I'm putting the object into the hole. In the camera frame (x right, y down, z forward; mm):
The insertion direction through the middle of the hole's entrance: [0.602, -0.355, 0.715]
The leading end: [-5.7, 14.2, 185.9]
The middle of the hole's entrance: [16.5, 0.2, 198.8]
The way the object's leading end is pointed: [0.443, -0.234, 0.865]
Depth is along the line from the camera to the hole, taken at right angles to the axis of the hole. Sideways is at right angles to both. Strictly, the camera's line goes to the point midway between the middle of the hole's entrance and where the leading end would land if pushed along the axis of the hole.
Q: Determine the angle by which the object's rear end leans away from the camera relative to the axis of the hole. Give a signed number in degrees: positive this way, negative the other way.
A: -14.3
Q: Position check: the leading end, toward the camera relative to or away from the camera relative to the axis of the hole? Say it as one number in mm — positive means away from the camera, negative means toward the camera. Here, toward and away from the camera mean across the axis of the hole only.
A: 9.8
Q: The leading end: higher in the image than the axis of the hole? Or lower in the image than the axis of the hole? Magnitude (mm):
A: lower, 0.2 mm
